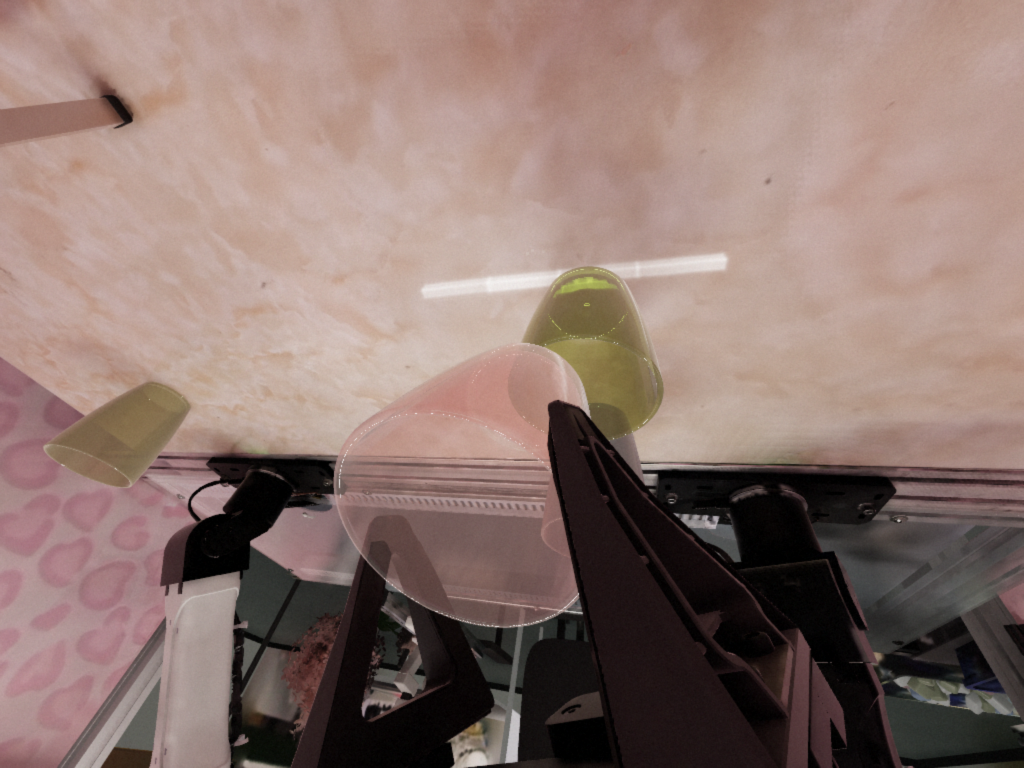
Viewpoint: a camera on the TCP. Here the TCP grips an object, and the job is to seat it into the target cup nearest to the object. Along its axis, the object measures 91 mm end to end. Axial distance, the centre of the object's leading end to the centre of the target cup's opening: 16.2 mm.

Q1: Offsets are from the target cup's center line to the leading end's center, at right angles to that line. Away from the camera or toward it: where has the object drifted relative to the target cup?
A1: Toward it

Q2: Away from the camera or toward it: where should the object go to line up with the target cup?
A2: Away from it

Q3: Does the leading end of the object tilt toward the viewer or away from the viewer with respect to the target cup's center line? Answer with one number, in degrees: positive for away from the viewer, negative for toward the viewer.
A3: 19.6

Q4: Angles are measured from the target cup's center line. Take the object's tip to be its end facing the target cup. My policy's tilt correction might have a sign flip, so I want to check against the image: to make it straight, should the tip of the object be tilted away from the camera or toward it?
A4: The tip should be tilted toward the camera.

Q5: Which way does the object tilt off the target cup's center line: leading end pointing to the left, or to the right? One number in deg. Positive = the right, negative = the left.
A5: 6.8

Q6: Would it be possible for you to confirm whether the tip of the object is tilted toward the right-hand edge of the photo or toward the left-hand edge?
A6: It is tilted toward the right-hand edge.

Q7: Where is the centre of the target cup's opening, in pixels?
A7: (582, 396)

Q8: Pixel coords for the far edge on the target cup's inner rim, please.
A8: (573, 439)

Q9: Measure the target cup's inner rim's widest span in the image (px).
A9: 146 px

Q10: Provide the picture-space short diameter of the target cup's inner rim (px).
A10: 99 px

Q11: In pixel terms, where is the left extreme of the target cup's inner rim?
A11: (511, 388)

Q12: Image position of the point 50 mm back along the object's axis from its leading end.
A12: (494, 455)

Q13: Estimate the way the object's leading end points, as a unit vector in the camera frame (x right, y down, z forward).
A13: [0.27, -0.40, 0.88]

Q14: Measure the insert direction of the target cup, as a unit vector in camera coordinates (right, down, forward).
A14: [0.17, -0.69, 0.70]

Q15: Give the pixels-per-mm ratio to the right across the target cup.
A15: 1.9

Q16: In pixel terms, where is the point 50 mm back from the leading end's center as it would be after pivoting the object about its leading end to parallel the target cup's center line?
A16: (508, 486)

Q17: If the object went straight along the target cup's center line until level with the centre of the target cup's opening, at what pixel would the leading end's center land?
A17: (529, 377)
